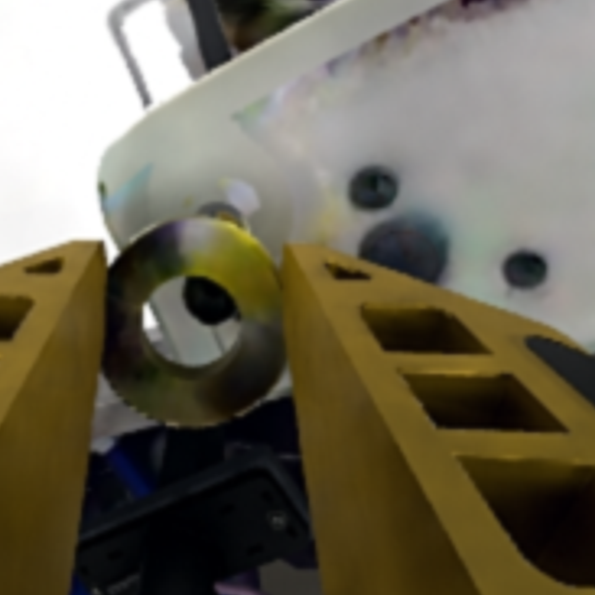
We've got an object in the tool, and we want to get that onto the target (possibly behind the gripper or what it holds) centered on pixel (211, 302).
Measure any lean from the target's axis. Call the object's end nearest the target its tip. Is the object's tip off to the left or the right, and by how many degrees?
The left, 4°
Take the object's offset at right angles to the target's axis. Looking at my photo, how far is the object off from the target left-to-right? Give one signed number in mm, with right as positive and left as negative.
-4 mm
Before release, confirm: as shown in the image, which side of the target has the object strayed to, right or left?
Left
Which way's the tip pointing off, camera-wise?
Away from the camera.
